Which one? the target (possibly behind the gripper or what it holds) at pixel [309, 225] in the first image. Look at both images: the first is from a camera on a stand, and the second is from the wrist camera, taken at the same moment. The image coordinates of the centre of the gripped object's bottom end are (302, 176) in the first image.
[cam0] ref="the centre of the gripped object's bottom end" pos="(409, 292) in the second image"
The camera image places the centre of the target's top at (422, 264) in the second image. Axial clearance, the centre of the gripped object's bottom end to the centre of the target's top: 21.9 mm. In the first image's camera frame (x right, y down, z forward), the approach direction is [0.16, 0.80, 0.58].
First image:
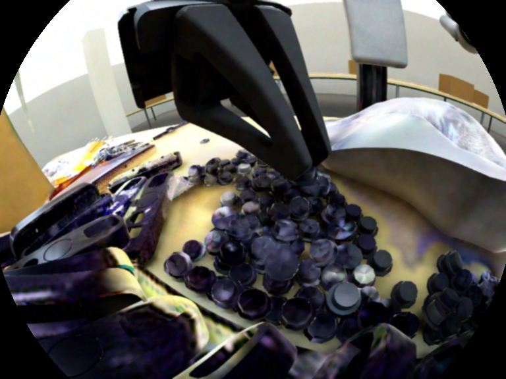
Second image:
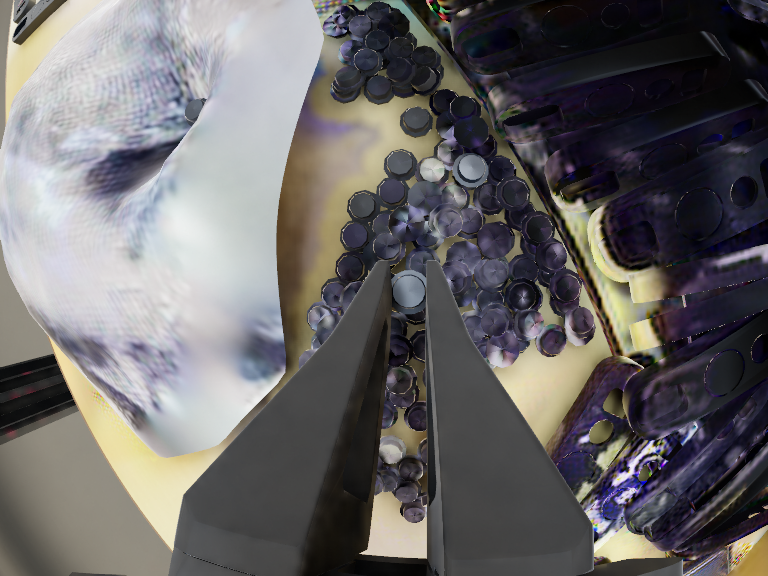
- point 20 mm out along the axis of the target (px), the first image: (311, 192)
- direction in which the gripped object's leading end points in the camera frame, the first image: [0.08, 0.74, 0.67]
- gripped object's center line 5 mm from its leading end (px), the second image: (408, 291)
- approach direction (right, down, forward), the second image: [0.10, -0.06, 0.99]
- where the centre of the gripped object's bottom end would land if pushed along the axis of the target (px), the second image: (411, 287)
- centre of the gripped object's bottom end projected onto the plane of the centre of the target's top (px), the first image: (302, 212)

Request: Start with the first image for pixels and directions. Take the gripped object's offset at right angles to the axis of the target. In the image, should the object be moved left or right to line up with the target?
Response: Right

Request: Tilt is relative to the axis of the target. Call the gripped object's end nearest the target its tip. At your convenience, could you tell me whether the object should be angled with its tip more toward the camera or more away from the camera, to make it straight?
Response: Toward

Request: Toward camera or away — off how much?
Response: 9 mm away from the camera.
